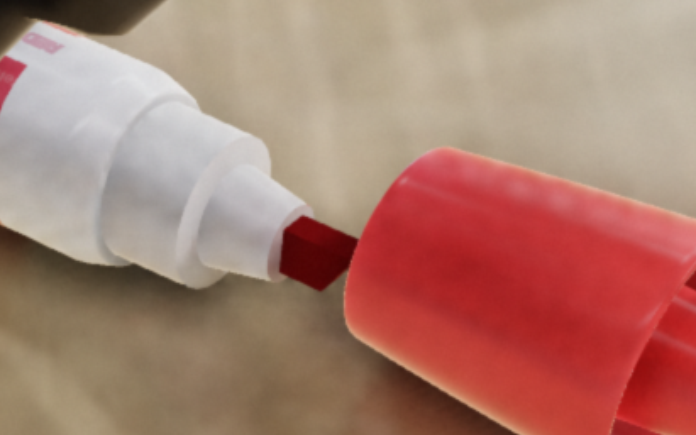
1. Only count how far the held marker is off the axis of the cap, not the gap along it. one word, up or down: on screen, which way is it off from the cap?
down
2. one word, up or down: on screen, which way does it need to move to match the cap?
up
